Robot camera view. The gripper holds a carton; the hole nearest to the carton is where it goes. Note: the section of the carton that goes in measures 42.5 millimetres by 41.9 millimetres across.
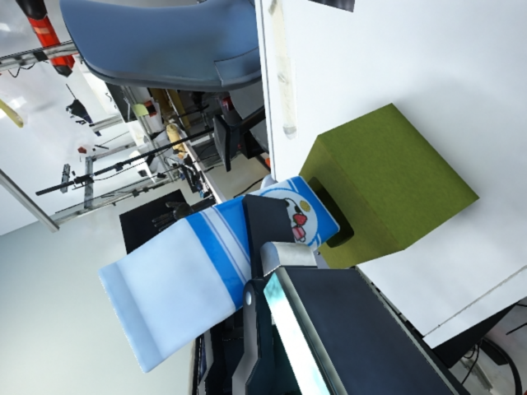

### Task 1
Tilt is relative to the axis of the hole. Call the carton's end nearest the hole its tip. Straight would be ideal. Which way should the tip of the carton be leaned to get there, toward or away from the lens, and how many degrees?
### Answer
Toward the lens, 25°
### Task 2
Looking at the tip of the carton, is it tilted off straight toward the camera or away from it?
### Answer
Away
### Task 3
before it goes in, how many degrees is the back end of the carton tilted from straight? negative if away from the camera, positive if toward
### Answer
+25°
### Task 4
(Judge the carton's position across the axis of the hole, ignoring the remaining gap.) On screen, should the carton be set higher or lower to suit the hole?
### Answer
lower
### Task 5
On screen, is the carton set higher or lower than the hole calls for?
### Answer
higher
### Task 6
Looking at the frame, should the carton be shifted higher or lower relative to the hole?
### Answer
Lower
